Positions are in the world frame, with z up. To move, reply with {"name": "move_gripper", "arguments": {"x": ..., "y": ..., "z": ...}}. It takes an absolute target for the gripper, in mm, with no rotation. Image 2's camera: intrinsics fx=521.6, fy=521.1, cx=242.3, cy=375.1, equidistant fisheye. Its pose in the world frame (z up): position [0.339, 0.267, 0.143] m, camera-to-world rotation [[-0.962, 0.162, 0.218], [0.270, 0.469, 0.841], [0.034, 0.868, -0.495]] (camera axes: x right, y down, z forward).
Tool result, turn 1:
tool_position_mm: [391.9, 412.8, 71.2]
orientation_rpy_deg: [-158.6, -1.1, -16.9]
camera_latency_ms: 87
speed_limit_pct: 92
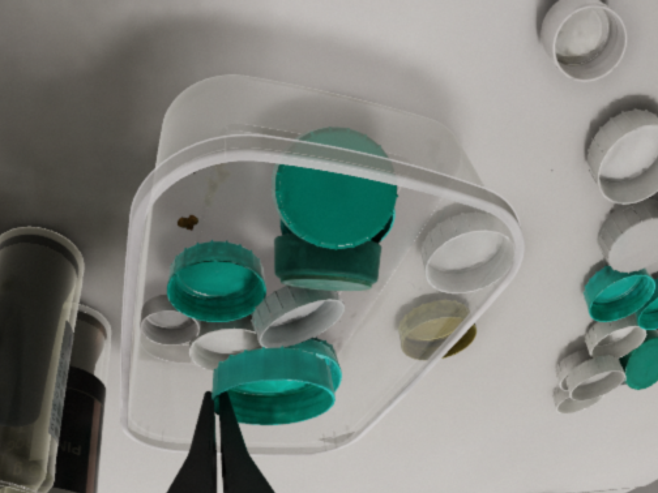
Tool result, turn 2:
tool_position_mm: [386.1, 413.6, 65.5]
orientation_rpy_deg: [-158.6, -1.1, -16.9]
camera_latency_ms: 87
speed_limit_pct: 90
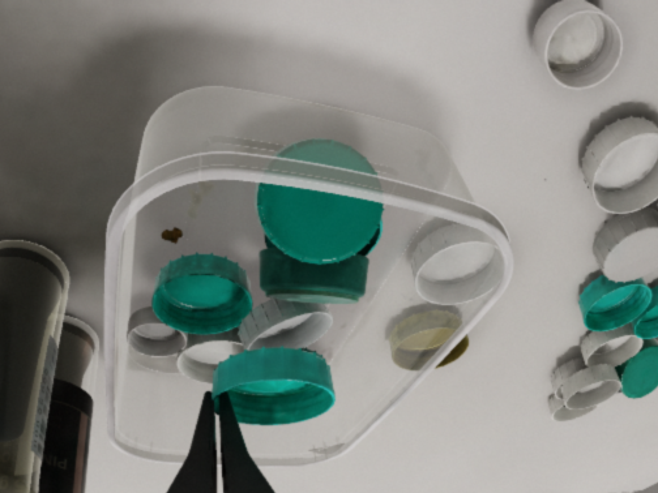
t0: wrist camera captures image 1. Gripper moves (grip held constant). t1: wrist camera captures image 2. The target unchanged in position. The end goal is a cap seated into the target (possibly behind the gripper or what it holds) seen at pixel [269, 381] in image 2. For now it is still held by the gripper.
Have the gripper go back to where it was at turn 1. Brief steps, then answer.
Now at [386.1, 413.6, 65.5]
Move by [5.8, -0.8, 5.7]
x: 386.1 + 5.8 = 391.9
y: 413.6 - 0.8 = 412.8
z: 65.5 + 5.7 = 71.2
Answer: {"name": "move_gripper", "arguments": {"x": 391.9, "y": 412.8, "z": 71.2}}

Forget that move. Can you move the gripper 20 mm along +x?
{"name": "move_gripper", "arguments": {"x": 406.1, "y": 413.6, "z": 65.5}}

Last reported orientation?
[-158.6, -1.1, -16.9]
